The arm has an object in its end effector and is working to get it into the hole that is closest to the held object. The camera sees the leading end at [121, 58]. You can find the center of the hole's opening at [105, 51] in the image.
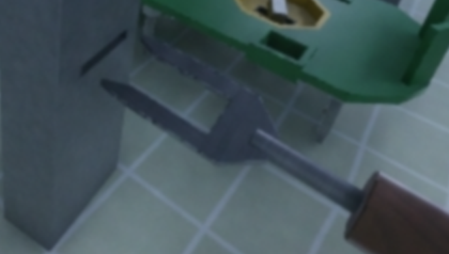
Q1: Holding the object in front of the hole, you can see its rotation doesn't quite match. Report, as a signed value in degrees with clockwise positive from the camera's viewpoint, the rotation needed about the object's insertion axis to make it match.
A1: +21.1 degrees
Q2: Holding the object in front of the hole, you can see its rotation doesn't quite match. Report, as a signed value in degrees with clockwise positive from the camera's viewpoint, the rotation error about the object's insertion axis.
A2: -21.1 degrees
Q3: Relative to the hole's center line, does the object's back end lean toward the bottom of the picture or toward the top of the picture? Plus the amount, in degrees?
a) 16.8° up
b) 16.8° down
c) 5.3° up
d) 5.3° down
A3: d
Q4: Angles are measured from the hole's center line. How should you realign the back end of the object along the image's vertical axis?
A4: Tilt it up
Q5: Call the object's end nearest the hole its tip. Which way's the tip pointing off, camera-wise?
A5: Away from the camera.
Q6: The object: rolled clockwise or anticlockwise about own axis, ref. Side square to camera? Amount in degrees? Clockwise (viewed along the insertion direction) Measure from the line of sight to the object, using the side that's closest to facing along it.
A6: 25.5° clockwise
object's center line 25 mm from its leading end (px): [188, 99]
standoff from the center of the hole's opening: 6.1 mm
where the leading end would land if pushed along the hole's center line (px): [105, 51]
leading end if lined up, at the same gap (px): [121, 59]
